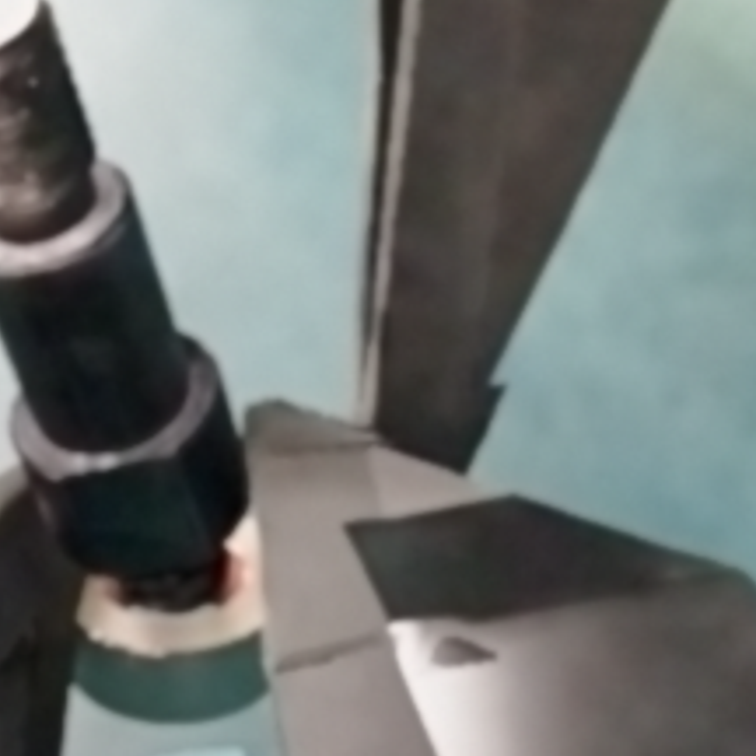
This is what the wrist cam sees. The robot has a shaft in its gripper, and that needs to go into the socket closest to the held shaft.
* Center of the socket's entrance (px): [171, 572]
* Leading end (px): [177, 576]
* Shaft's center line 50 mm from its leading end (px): [35, 195]
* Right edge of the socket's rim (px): [245, 570]
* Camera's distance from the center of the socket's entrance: 16.4 cm
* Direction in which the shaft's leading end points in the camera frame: [0.30, 0.67, 0.68]
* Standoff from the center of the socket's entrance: 2.3 mm
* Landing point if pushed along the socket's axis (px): [177, 594]
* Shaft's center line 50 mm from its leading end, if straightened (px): [162, 115]

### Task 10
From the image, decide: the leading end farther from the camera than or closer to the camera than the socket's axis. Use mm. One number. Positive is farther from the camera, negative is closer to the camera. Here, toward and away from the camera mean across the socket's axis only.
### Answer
-3.6

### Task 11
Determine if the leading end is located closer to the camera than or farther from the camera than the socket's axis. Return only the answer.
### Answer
Closer

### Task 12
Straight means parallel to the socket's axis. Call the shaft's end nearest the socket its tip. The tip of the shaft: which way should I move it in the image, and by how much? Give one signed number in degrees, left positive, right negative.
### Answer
12°

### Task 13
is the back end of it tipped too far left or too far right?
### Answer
left

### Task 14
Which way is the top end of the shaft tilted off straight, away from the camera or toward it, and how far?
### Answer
Toward the camera, 12 degrees
